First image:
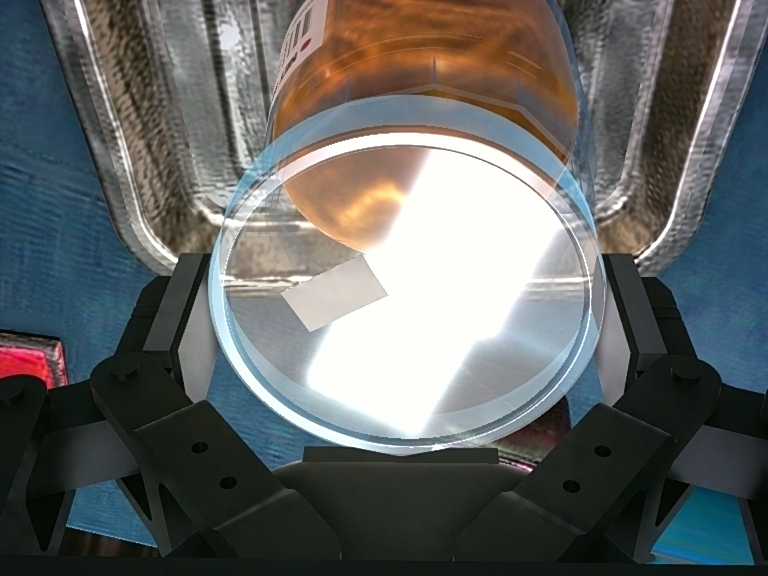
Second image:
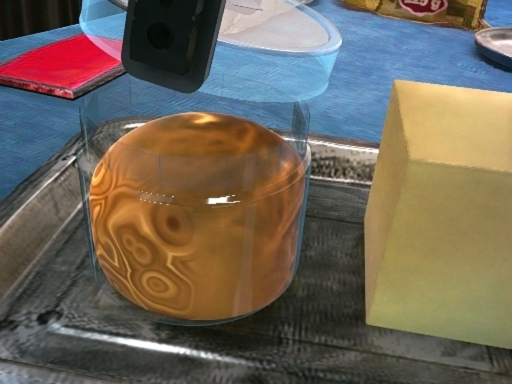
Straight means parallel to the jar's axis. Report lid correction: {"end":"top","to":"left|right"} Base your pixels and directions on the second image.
{"end":"top","to":"left"}
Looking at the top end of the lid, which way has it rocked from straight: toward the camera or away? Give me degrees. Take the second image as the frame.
Toward the camera, 2°
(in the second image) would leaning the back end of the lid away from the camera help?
yes
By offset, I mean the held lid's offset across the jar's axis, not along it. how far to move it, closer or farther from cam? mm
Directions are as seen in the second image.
closer, 3.8 mm
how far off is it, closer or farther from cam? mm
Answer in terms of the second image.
farther, 3.8 mm
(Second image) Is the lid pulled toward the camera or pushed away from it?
pushed
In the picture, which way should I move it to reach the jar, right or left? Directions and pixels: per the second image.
left
